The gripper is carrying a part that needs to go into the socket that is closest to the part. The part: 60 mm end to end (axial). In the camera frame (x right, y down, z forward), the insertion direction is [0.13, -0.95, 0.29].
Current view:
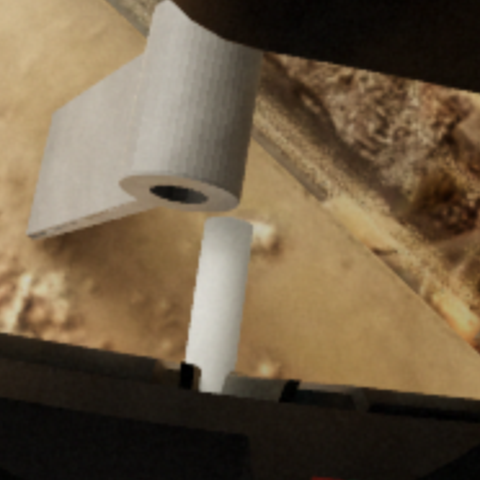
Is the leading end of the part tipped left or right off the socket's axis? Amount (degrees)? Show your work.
Leading end at (229,224)
20 mm back along its center line: (212,347)
If it were straight, that would be at (210,347)
The difference has a component of 1.5 px right
At about 6.47 px/mm, that's 1.5 / 6.47 = 0.2 mm
Its back end leans asin(0.2 / 20) = 1° that way, so its leading end points left
So: left, 1°
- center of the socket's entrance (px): (178,194)
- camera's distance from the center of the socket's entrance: 13.0 cm
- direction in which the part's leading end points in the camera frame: [0.12, -0.94, 0.33]
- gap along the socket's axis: 2.5 mm
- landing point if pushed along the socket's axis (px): (231,209)
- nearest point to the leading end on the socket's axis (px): (176,209)
